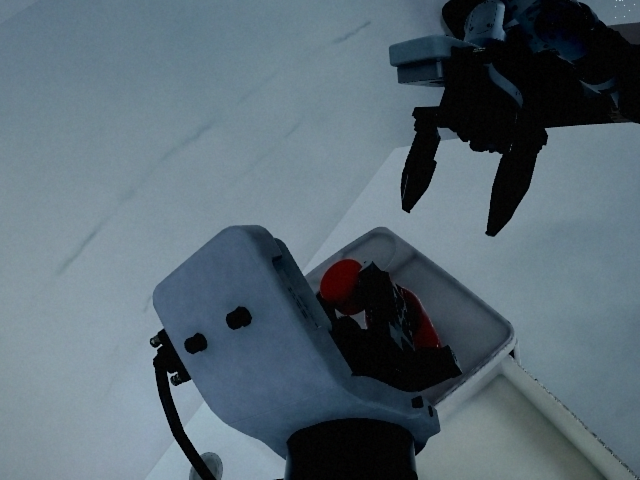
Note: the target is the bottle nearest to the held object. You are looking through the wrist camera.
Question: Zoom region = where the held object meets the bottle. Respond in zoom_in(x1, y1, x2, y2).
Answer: zoom_in(300, 250, 410, 360)
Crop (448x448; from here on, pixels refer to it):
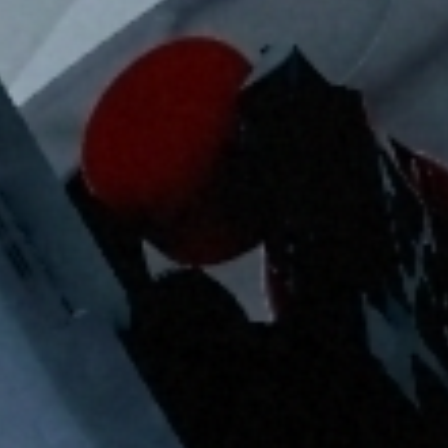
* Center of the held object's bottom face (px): (228, 182)
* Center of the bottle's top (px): (298, 137)
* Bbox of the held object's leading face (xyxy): [148, 101, 313, 268]
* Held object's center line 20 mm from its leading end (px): (156, 113)
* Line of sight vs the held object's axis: 47.1°
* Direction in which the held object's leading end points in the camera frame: [0.60, 0.61, 0.52]
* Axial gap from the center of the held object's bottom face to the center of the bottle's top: 4 mm
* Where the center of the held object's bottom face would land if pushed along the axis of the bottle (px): (239, 197)
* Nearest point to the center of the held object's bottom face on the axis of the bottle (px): (288, 121)

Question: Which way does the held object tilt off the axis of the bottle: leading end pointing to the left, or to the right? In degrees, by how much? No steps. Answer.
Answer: Right, 7.4°

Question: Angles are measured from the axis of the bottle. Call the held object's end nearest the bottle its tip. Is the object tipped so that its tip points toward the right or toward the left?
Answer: Its tip points toward the right.

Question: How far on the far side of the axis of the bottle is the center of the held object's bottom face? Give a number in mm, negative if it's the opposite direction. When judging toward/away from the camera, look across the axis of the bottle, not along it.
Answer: -4

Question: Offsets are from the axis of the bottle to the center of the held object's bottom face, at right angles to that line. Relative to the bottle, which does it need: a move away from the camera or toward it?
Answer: away

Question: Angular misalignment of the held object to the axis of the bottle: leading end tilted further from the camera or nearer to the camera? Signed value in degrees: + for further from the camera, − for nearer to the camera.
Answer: +2.4
